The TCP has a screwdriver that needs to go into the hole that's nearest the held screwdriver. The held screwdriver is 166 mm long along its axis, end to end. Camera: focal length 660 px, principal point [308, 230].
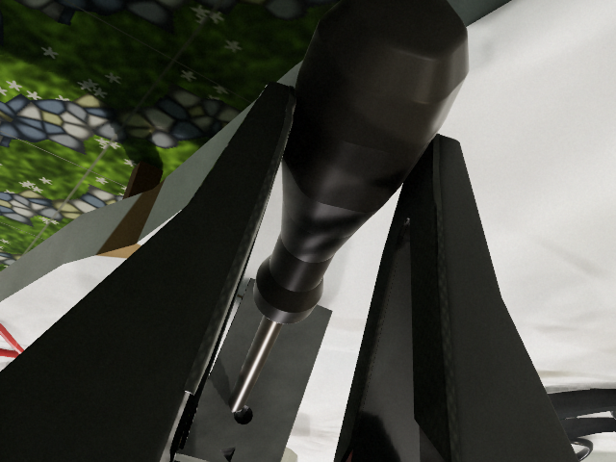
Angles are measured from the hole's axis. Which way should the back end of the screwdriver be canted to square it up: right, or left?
It should be canted left.
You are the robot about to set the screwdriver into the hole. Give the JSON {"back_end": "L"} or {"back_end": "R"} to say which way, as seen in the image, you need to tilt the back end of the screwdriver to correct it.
{"back_end": "L"}
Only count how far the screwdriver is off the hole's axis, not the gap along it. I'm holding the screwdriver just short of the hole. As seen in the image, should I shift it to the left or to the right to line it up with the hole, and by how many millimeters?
To the right, 4 mm
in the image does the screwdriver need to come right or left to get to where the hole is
right
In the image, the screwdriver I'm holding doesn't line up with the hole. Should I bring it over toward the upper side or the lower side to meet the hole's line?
lower
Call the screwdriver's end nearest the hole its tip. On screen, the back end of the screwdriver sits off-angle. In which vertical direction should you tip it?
Down
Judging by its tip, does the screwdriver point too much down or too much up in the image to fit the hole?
down
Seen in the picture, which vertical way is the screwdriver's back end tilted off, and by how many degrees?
Up, 8.7°
